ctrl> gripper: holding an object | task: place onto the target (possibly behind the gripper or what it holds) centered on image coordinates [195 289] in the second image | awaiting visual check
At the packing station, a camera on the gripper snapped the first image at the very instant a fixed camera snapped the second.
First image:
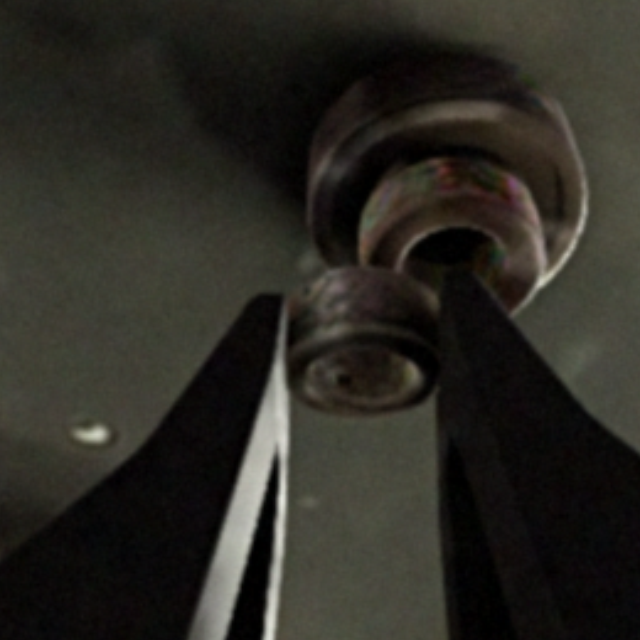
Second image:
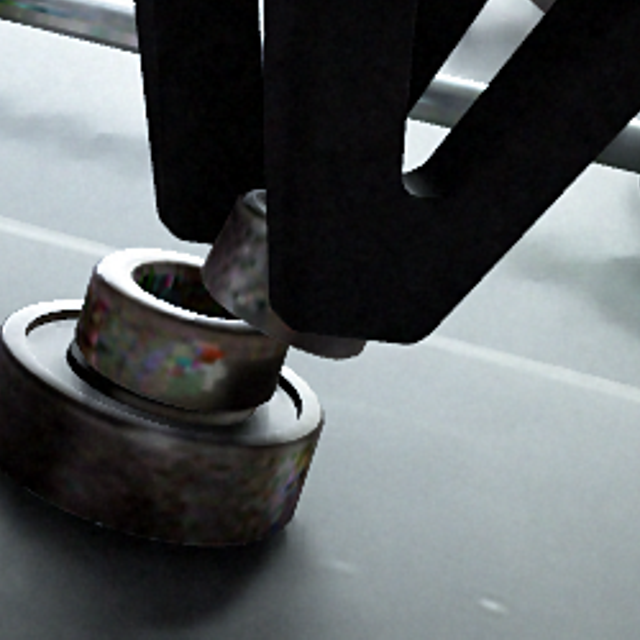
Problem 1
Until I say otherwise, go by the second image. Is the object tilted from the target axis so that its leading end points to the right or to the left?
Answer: left
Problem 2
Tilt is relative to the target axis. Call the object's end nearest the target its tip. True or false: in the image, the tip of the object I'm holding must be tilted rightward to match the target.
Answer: True
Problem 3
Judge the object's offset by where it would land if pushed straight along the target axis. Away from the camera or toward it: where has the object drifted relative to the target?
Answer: Toward it
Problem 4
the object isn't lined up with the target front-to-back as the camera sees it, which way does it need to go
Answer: back, away from the camera
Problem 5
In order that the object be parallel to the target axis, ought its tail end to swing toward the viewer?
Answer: yes
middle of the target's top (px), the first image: [454, 272]
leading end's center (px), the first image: [362, 310]
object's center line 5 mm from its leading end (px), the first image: [362, 349]
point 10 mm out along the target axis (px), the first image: [463, 338]
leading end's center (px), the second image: [277, 318]
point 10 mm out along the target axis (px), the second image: [226, 188]
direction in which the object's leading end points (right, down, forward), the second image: [-0.43, 0.88, 0.22]
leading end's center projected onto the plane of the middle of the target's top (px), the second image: [271, 337]
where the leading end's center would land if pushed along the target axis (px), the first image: [361, 297]
